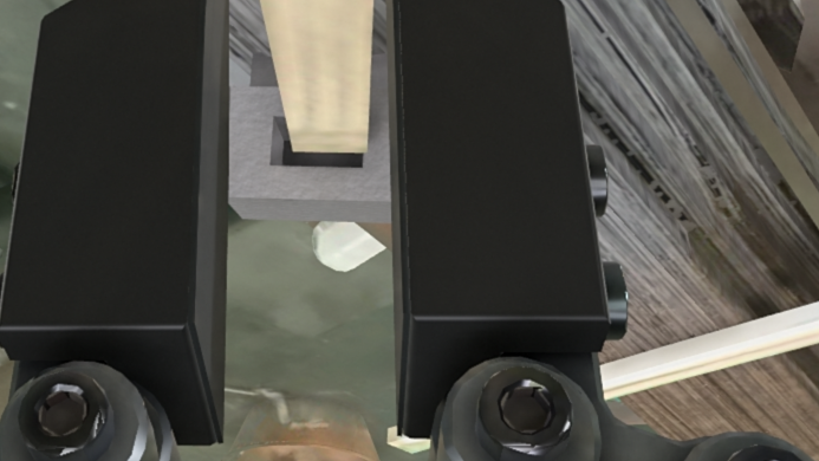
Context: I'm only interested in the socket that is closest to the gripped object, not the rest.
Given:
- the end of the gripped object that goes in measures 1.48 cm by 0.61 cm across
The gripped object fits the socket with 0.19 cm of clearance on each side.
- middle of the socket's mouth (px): [317, 141]
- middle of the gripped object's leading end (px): [330, 137]
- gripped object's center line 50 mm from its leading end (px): [326, 66]
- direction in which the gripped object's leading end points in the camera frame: [0.08, 0.27, 0.96]
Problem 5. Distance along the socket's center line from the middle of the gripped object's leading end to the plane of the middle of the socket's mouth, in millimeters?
Can't tell exactly when looking along the axis: probably 0 to 18 mm. A side view would settle it.
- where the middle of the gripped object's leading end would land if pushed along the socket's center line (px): [331, 139]
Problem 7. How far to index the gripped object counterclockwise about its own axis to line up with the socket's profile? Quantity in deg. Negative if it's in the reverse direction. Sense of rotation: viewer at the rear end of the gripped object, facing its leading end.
-0.8
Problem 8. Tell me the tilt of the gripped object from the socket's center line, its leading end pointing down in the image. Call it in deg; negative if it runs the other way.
2.5
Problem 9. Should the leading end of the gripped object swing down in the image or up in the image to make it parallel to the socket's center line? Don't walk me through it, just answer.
up
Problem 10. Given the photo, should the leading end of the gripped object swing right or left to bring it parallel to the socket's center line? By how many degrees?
right, 1.5 deg
